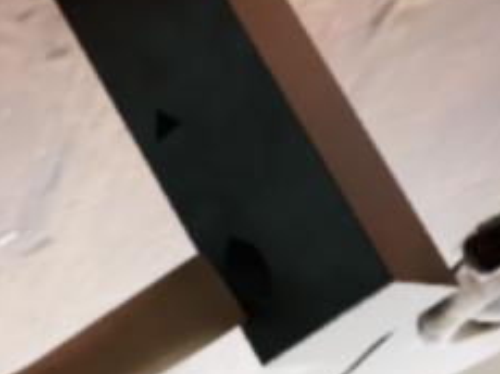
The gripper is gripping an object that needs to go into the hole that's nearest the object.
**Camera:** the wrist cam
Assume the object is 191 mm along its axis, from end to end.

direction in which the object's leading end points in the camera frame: [0.34, -0.30, 0.89]
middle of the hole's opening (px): (248, 270)
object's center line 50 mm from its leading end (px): (115, 356)
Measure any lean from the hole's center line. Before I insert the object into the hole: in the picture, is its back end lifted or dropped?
Dropped
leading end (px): (224, 285)
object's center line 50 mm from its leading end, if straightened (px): (61, 277)
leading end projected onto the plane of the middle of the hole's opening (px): (228, 285)
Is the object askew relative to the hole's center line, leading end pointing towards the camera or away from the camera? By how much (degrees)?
away, 9°
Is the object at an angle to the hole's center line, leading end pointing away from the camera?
yes
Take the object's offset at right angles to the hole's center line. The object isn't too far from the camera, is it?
Yes, it is.
